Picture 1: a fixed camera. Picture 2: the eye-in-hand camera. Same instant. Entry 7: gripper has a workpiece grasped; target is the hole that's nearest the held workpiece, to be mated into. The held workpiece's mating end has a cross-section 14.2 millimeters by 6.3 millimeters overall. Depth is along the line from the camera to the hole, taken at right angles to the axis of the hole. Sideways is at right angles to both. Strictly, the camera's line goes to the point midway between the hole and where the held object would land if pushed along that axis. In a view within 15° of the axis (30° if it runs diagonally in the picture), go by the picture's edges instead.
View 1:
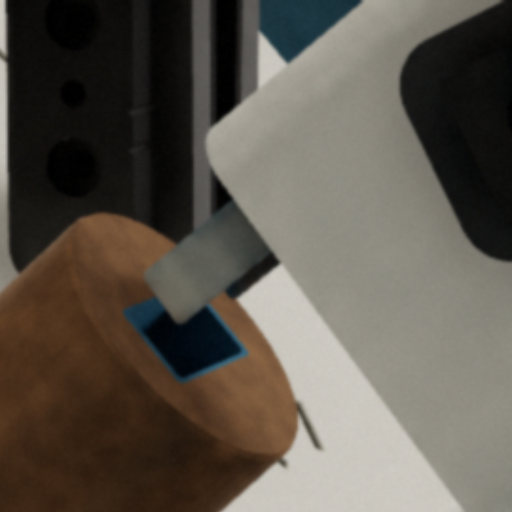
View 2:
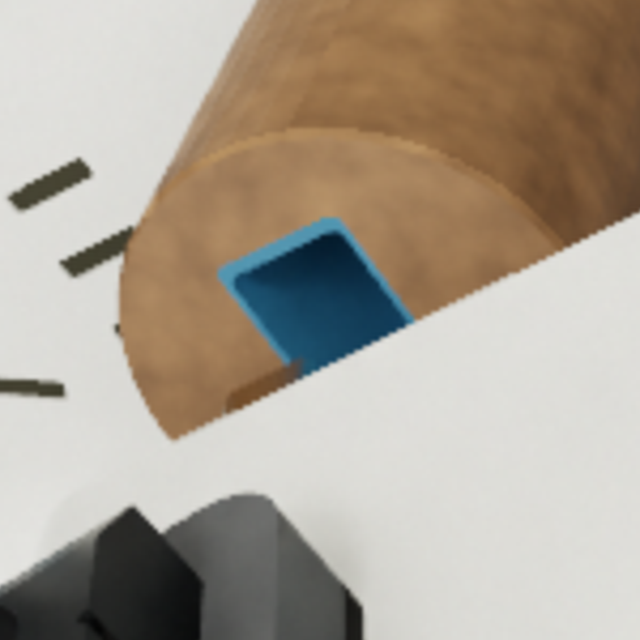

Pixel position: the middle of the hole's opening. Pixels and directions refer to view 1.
[186, 332]
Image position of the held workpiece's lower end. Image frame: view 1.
[188, 287]
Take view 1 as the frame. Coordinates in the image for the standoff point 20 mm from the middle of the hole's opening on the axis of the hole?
[325, 205]
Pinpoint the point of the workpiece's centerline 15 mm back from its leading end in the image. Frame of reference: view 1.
[295, 199]
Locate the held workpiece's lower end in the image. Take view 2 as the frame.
[335, 453]
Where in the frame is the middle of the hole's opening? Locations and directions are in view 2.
[359, 355]
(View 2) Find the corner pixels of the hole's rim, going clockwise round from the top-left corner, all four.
[228, 279], [338, 227], [488, 430], [379, 476]
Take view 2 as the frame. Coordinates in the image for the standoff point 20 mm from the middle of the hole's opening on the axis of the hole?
[275, 562]
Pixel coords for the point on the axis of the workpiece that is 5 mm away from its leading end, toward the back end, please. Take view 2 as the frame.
[322, 505]
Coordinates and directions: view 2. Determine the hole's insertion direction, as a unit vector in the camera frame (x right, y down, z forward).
[0.21, -0.66, 0.72]
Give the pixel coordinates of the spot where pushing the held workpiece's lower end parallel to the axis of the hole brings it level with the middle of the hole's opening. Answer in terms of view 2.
[353, 409]
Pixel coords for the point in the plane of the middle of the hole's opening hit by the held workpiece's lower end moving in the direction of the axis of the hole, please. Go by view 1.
[156, 316]
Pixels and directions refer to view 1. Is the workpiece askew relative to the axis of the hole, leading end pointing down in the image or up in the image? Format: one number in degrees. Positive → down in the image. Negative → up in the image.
-3
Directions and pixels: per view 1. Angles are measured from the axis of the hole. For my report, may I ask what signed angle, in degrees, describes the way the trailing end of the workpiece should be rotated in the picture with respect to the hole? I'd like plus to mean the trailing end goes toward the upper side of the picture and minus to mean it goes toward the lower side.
+3°
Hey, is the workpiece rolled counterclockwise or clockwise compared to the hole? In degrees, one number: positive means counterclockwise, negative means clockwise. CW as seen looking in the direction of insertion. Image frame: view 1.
0
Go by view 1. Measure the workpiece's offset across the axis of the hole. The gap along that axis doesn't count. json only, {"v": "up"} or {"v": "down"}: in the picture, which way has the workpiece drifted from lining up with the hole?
{"v": "up"}
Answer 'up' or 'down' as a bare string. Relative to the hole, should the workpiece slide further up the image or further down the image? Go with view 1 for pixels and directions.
down
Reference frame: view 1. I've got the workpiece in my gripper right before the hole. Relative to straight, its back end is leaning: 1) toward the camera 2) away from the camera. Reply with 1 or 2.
1
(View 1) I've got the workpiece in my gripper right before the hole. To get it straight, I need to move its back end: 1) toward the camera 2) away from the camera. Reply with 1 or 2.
2
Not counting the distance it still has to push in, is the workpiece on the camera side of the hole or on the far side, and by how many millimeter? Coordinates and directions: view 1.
On the camera side, 3 mm.
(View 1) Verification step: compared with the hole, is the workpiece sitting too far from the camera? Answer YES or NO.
NO
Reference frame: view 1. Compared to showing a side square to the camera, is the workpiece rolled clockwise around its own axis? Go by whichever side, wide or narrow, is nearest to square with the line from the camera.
yes
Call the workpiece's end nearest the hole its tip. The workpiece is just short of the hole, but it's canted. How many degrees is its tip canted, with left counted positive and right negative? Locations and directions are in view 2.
+4°
